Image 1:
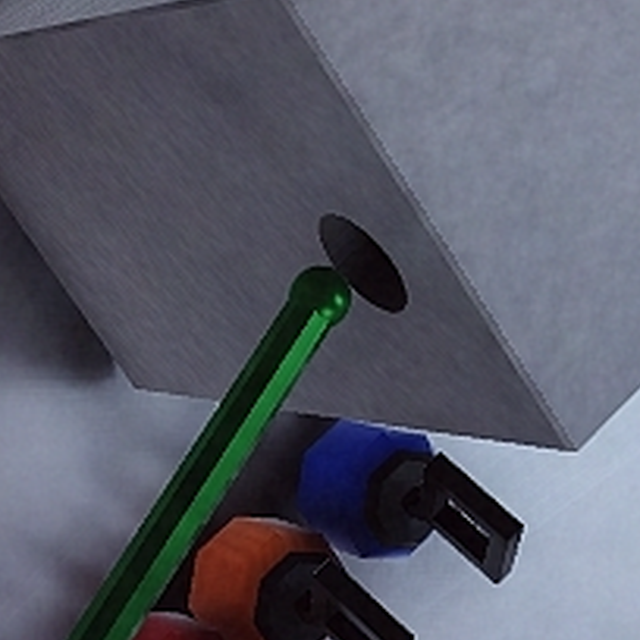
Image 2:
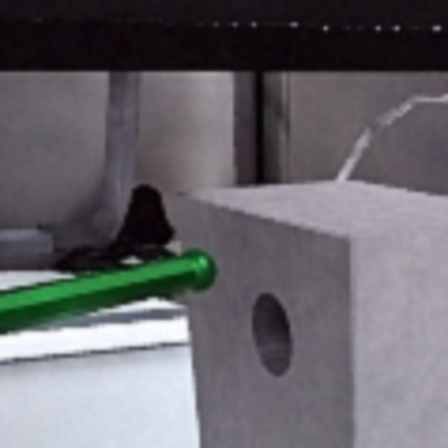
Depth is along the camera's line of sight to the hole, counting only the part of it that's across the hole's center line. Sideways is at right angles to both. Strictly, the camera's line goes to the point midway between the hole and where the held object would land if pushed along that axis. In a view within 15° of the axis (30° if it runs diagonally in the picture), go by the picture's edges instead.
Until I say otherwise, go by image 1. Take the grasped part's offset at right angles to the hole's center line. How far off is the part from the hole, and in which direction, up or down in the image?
1 mm up
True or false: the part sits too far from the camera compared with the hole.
False
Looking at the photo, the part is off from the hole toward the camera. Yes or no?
Yes
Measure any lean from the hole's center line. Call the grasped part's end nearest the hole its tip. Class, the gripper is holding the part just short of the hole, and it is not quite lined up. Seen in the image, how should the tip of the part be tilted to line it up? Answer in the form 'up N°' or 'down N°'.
down 16°
